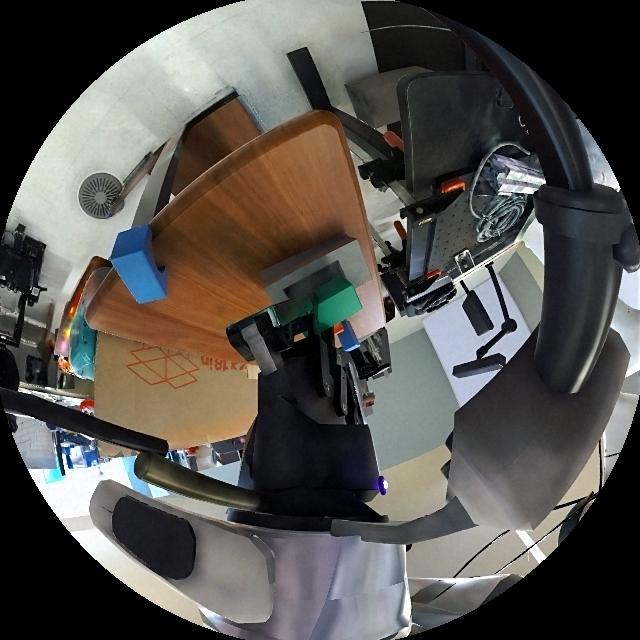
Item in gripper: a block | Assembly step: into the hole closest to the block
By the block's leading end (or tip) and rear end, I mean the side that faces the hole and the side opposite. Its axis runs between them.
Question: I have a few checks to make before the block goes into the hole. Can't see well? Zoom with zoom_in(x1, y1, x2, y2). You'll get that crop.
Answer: zoom_in(230, 230, 360, 360)
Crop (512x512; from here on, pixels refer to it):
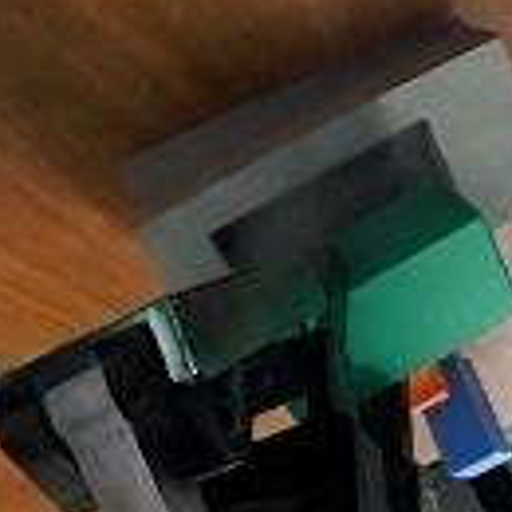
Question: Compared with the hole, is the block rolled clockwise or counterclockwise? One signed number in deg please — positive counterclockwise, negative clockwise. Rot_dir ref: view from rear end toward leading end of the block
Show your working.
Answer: Across its leading end, its midline runs from (256, 338) to (460, 220)
Matched to the hole, that would run from (255, 336) to (462, 222)
So it's rolled about 2° counterclockwise
Final answer: 2
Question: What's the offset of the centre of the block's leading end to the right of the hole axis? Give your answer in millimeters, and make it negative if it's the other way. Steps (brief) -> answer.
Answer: Leading end at (359, 278), hole at (342, 225)
Gap along the axis ≈ 3.5 mm
Pushed straight in, it lands at (355, 274)
Its miss has a component of 13.8 px right
Scale that way ≈ 3.91 px/mm
Offset = 13.8 / 3.91 = 3.5 mm
Final answer: 3.5
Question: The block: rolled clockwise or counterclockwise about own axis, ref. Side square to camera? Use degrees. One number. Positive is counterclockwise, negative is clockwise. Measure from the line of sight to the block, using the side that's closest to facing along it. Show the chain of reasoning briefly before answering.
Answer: Across its leading end, its midline runs from (256, 338) to (460, 220)
Square to the camera, that would run from (260, 343) to (458, 214)
So it's rolled about 3° clockwise
Final answer: -3
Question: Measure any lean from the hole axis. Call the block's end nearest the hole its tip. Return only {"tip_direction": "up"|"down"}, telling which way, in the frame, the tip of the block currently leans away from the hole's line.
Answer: {"tip_direction": "up"}
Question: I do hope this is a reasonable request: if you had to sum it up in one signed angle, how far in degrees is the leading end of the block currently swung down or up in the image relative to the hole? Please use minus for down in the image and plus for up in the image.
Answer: +3°
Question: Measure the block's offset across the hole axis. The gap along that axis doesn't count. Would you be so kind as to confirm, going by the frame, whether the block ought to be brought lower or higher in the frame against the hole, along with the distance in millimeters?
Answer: Higher, 13.1 mm
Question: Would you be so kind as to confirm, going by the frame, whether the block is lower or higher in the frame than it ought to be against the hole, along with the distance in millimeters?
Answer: Lower, 13.1 mm
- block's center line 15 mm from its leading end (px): (375, 304)
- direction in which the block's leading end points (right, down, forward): [-0.26, -0.47, 0.85]
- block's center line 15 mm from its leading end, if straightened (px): (373, 301)
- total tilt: 4°
